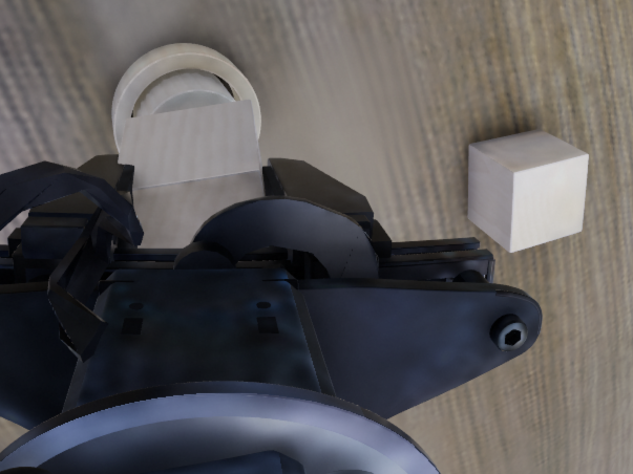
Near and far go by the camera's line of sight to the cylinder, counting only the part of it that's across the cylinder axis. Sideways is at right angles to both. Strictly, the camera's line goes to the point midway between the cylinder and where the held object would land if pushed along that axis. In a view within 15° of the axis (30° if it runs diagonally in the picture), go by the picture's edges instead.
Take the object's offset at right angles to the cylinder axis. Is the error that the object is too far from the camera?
No

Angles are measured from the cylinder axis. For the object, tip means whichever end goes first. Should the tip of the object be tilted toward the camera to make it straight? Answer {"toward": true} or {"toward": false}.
{"toward": false}

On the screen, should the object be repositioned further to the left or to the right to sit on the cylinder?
It should be repositioned further to the right.

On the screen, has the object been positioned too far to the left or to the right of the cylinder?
It has been positioned too far to the left.

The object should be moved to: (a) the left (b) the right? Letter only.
b

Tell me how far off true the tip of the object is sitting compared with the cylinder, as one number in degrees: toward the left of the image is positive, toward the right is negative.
-13°

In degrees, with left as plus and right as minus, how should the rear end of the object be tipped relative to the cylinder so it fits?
-13°

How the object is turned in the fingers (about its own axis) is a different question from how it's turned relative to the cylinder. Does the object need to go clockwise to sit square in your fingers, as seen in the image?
Yes
